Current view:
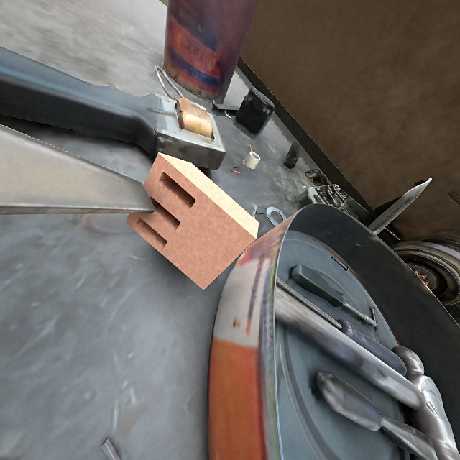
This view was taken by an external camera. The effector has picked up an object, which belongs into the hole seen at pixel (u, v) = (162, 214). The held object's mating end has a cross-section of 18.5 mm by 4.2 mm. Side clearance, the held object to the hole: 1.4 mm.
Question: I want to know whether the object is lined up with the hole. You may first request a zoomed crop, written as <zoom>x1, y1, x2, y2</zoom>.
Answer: <zoom>0, 80, 260, 340</zoom>
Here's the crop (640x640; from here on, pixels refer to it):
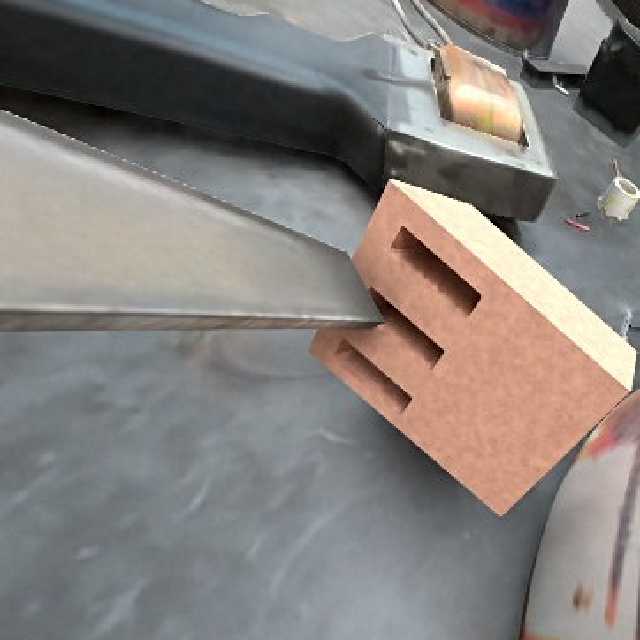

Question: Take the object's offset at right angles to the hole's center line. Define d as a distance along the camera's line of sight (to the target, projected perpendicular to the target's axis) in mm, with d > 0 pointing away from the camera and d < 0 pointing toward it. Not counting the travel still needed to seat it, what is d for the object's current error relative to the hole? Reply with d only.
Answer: 5.3

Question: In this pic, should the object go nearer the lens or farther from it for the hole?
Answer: Nearer

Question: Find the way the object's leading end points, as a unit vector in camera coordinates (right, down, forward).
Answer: [0.06, -0.09, 0.99]

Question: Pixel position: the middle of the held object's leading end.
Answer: (358, 291)

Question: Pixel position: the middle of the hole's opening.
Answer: (400, 330)

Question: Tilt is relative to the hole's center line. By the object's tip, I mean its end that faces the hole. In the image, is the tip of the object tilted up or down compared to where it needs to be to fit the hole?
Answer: down

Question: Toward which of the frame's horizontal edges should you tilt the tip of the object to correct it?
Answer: Toward the top edge

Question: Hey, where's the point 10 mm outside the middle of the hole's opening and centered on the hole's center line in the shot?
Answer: (365, 339)

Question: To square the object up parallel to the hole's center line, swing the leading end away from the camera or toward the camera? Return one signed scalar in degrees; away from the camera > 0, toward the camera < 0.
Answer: -12

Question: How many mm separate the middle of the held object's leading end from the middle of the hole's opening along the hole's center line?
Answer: 2.5 mm

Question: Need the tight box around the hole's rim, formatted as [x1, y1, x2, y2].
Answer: [357, 285, 445, 372]

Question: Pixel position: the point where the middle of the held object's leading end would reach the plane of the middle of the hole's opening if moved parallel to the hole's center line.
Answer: (367, 290)

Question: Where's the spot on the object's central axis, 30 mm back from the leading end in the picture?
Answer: (196, 257)

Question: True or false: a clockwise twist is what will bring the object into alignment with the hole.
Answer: False

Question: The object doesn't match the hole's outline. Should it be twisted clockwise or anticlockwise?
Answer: anticlockwise

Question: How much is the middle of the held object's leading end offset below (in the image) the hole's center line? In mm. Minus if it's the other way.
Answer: -9.5

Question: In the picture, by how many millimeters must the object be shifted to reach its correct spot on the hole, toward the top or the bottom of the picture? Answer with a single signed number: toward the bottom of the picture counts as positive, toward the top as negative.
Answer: +9.5 mm
